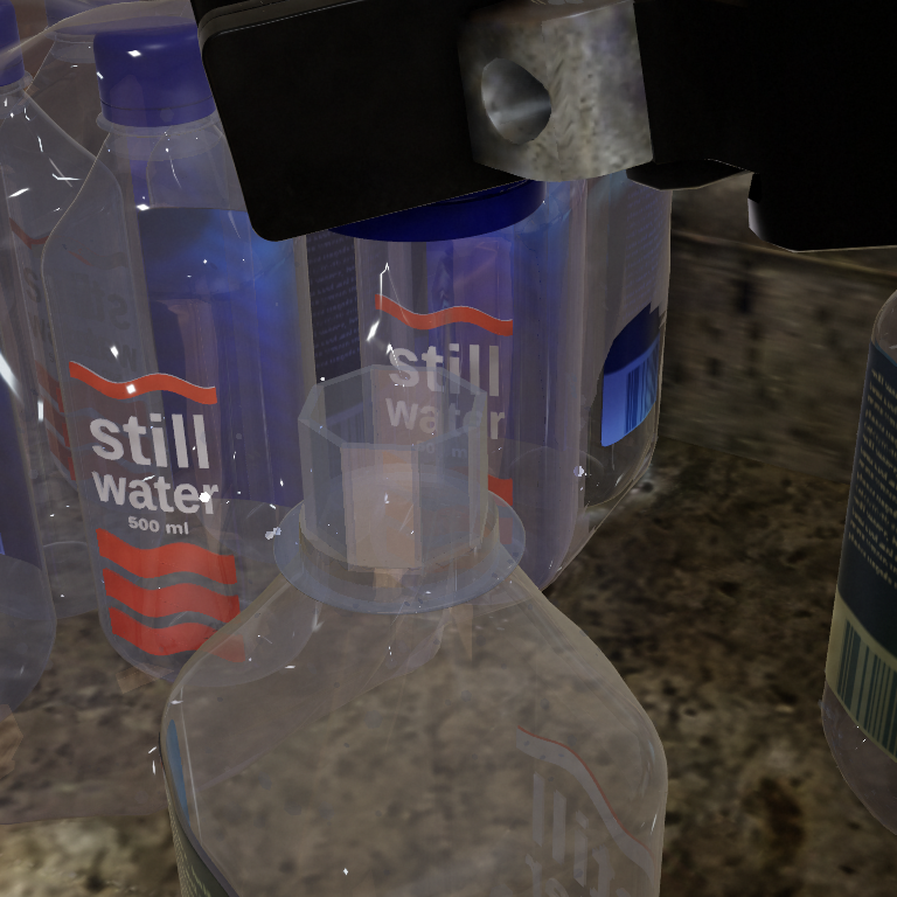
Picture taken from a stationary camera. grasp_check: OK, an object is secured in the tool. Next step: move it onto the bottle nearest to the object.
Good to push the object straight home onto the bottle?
Not yet. Shift the object 3.8 mm left. Then guide it straight on.
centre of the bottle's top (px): [393, 405]
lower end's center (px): [418, 195]
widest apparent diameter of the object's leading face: 255 px
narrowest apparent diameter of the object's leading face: 89 px
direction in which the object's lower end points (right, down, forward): [0.02, 0.87, 0.50]
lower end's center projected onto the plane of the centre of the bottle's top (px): [424, 403]
